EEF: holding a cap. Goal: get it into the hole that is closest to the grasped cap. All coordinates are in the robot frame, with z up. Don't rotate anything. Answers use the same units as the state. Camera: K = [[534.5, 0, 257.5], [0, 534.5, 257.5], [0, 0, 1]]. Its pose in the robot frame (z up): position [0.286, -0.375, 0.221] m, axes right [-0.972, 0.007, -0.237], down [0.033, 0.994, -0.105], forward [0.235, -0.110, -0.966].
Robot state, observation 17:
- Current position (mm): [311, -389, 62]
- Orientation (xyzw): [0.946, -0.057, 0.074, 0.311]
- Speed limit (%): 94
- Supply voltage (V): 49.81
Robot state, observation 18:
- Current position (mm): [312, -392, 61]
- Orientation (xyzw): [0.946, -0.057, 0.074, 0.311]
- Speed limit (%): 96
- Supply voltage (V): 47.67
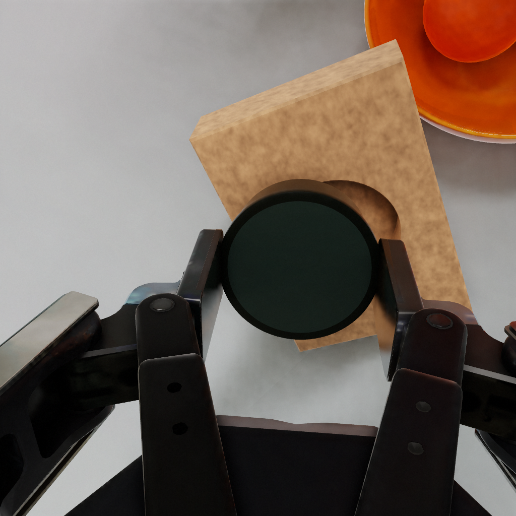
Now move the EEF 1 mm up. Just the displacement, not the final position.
[0, 0, 1]
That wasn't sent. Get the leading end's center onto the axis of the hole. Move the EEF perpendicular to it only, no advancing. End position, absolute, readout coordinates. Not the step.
[301, -385, 54]
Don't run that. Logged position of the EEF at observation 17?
[311, -389, 62]
